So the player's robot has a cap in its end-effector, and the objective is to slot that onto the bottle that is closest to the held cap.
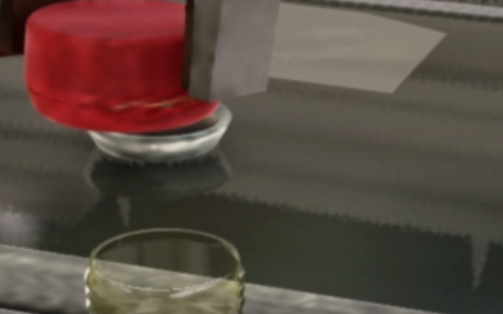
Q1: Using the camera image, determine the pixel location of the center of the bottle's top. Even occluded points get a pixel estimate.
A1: (165, 258)

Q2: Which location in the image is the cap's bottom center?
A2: (128, 104)

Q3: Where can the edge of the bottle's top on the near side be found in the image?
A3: (167, 292)

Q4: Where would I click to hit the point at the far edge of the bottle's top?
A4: (163, 228)

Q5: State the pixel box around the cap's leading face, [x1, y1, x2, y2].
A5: [32, 78, 220, 135]

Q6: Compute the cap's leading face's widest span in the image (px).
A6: 188 px

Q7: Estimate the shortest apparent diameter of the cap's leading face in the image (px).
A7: 57 px

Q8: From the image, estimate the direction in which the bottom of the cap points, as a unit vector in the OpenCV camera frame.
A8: [-0.06, 0.89, 0.45]

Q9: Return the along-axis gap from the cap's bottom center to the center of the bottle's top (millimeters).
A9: 25.8 mm

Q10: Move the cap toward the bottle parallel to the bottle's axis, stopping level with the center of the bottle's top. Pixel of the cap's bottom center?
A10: (132, 221)

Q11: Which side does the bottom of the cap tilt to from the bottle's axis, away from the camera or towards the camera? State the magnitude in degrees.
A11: 0°

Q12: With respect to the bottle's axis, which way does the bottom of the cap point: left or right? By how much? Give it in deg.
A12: 0°

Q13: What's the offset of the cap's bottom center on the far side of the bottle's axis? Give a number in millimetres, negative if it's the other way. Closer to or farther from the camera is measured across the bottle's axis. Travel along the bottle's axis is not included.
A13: 18.9

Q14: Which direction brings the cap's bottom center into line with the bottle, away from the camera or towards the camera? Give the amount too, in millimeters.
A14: towards, 18.9 mm
